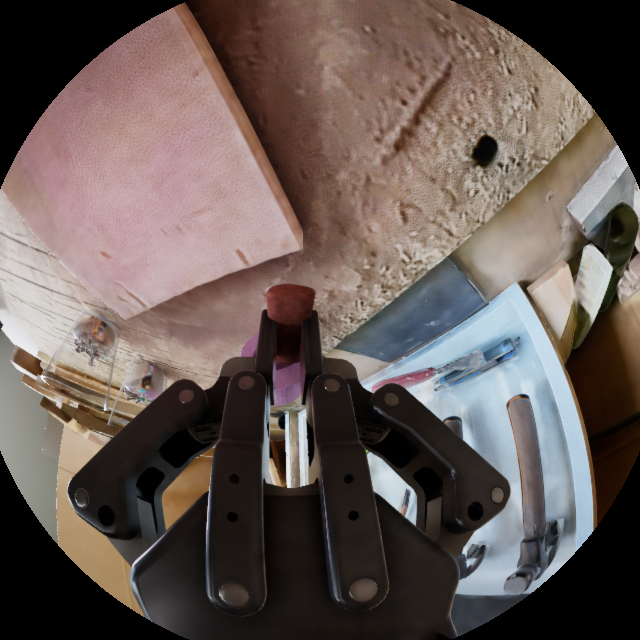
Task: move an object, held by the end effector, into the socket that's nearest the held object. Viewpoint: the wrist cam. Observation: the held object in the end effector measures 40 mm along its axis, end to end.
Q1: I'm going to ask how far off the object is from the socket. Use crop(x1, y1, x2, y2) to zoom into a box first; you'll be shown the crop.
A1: crop(230, 280, 360, 410)
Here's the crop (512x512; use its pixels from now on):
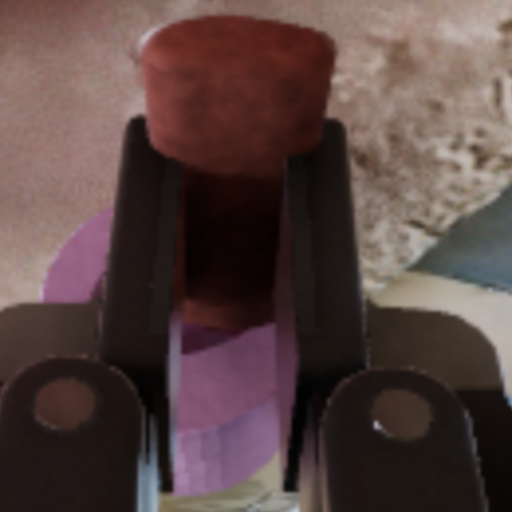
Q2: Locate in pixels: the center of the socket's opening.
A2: x=173, y=303
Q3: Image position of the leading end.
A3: x=228, y=298
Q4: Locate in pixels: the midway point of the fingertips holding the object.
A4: x=232, y=175
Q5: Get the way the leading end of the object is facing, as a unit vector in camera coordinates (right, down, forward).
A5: [-0.12, 0.75, 0.65]
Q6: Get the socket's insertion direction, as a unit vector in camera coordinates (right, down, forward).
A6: [-0.10, 0.59, 0.80]
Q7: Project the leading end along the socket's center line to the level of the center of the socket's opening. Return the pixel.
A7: x=229, y=328
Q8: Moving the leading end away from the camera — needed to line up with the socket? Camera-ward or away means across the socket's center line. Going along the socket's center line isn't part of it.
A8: Yes
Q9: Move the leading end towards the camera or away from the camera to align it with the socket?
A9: Away
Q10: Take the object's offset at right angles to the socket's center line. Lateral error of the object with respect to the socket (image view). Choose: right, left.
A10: Right
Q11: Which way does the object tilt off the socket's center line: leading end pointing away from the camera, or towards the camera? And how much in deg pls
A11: Towards, 12°
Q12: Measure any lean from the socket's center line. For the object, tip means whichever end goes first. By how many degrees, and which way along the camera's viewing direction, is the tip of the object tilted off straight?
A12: 12° toward the camera
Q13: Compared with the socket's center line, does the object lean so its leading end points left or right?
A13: Left
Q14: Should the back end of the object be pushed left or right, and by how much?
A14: Left, 3°
